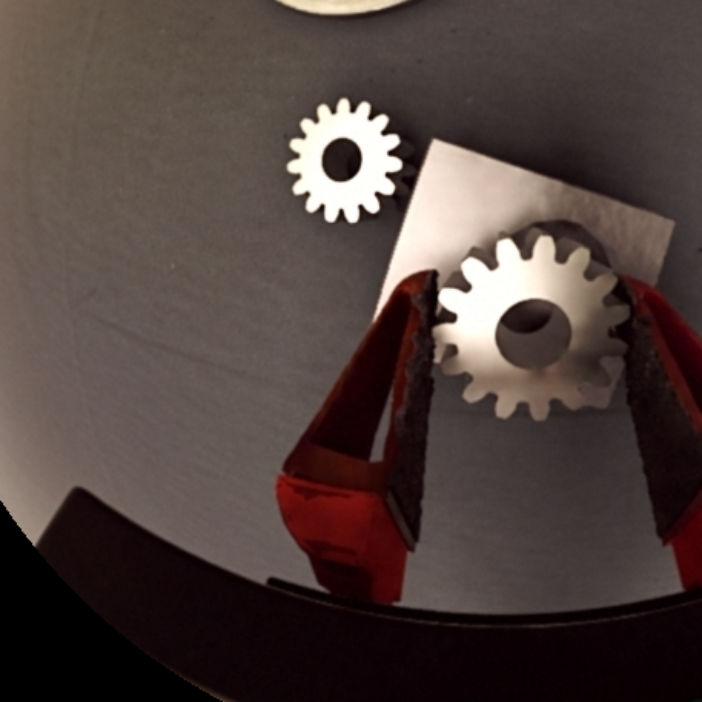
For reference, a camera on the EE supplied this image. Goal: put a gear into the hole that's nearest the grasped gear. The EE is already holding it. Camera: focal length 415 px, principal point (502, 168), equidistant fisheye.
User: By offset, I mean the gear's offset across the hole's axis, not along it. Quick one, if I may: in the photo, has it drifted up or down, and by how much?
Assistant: Down, 1 mm
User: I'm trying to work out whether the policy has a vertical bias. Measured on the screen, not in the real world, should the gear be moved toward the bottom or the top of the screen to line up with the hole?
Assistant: Top
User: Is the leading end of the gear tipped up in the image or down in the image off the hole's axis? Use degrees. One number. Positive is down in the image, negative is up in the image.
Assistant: 1
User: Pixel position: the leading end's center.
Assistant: (525, 306)
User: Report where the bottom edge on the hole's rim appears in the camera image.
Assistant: (553, 359)
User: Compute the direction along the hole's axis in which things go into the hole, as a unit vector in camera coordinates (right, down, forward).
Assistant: [-0.01, 0.08, 1.00]
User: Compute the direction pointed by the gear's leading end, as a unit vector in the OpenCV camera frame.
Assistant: [-0.01, 0.09, 1.00]
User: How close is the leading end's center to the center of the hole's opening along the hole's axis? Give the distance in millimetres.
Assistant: Unclear when looking along the axis: probably 10 to 23 mm. A side view would settle it.
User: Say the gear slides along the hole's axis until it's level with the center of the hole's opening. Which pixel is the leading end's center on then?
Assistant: (522, 296)
